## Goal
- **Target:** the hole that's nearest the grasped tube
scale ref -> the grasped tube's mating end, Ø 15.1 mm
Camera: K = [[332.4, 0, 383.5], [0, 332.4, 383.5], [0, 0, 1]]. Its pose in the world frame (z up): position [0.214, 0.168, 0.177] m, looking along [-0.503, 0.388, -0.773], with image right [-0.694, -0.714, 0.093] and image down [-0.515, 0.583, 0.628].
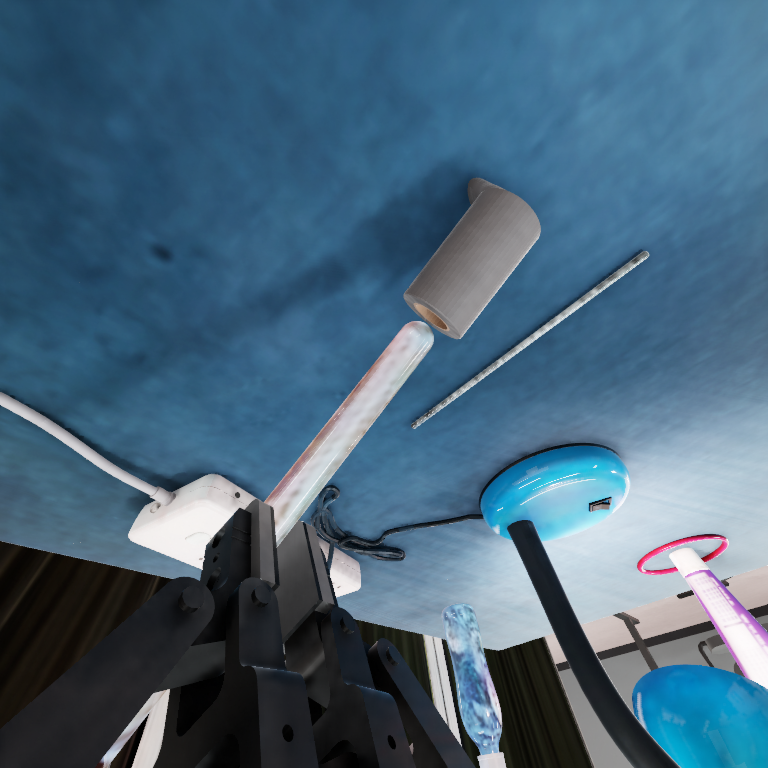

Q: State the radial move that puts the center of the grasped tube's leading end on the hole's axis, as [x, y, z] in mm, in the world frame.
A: [-0.6, 0.9, -1.9]

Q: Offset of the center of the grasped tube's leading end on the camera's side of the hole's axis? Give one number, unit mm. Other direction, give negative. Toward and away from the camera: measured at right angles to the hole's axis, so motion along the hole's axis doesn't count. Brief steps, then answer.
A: Leading end at (426, 325), hole at (431, 317)
Gap along the axis ≈ 4.5 mm
Pushed straight in, it lands at (432, 317)
Its miss has a component of 1.1 px nearer to the camera
Scale that way ≈ 0.5 px/mm
Offset = 1.1 / 0.5 = 2.2 mm
Final answer: 2.2

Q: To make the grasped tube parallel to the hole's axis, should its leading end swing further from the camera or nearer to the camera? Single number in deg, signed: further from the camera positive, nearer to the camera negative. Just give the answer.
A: -8

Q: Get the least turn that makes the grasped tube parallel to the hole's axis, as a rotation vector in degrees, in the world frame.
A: [-7, -2, 4]
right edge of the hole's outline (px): (446, 329)
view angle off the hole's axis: 78°
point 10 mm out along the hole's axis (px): (417, 335)
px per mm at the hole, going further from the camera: 0.5
